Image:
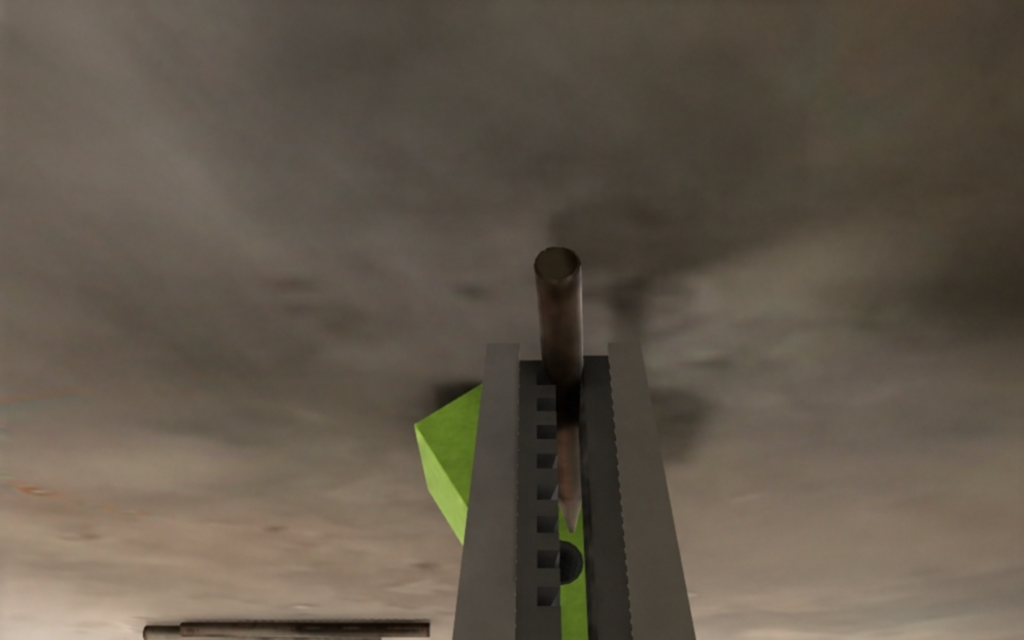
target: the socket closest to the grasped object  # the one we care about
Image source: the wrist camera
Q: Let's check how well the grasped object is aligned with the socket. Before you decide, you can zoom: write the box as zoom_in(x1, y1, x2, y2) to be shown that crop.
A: zoom_in(480, 420, 660, 600)
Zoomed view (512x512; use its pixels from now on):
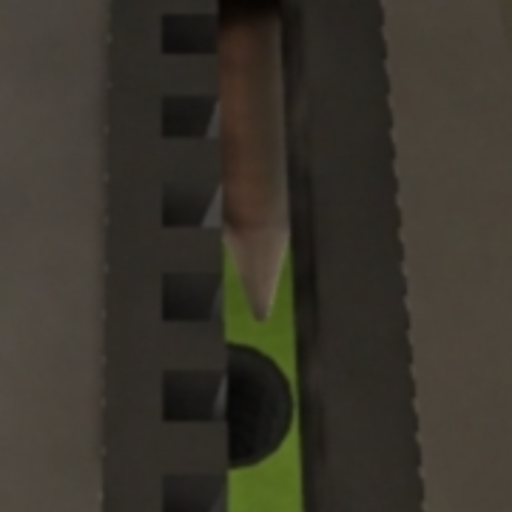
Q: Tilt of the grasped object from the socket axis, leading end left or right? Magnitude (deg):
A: 4.7 degrees right
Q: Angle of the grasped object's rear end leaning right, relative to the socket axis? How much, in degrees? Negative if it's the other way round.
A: -4.7
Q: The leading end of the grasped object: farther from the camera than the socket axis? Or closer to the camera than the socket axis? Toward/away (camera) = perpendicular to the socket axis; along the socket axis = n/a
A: Farther
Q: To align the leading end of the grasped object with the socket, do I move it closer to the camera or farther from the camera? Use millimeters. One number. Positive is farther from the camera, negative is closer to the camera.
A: -3.8
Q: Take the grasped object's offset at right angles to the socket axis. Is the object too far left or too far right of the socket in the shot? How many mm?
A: Right, 0.8 mm
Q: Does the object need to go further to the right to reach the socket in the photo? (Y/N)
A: N
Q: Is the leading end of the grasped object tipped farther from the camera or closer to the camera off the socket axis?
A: Closer
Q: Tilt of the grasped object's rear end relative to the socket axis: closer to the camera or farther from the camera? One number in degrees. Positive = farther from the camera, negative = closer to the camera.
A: 5.0
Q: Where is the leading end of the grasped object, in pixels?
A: x=260, y=314
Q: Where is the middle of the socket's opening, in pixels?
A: x=230, y=405
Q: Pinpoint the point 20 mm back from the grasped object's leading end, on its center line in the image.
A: x=251, y=144
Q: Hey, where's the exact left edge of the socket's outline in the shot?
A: x=174, y=395
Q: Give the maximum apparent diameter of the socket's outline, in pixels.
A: 113
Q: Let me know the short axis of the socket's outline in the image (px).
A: 108
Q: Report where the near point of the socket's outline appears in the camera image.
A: x=221, y=460
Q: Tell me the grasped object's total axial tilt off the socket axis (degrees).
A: 6.8
